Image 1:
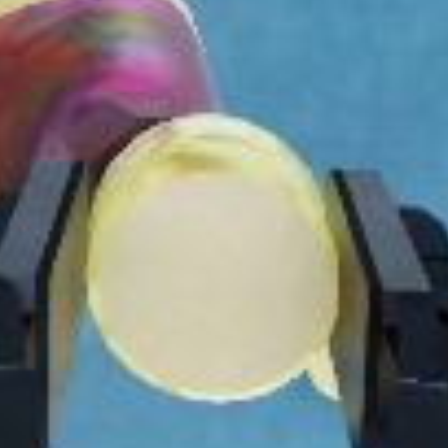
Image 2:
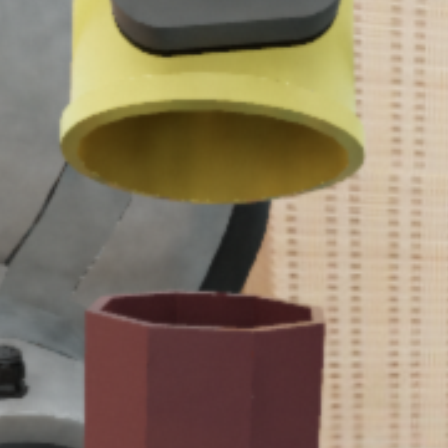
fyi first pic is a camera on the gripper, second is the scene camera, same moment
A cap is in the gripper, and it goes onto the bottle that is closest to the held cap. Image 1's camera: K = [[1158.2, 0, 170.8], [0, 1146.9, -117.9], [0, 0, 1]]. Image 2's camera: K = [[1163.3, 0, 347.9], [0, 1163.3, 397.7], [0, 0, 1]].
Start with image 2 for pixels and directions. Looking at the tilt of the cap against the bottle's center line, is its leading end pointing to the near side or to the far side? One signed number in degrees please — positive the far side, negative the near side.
-21
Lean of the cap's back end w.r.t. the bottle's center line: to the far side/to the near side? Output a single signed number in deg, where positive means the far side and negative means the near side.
+21
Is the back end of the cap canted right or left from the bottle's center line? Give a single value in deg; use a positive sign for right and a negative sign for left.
-1
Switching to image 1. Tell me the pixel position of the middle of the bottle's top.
[165, 201]
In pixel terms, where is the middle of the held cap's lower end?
[207, 228]
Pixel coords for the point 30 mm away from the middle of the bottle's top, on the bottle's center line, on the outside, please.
[241, 258]
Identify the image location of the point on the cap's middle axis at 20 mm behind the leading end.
[209, 275]
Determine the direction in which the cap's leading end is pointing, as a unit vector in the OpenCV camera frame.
[0.02, 0.01, 1.00]
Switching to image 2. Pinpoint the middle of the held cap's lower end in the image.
[214, 163]
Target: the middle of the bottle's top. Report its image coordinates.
[210, 308]
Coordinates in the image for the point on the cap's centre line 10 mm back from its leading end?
[215, 74]
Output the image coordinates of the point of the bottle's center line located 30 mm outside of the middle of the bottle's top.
[217, 29]
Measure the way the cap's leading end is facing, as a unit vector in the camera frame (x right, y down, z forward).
[0.01, 0.99, -0.12]
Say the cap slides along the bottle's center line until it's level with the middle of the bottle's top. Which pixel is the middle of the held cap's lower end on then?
[210, 309]
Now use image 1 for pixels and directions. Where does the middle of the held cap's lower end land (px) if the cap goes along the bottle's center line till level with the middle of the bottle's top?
[169, 200]
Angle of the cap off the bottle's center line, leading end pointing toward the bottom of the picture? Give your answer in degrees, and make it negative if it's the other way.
0
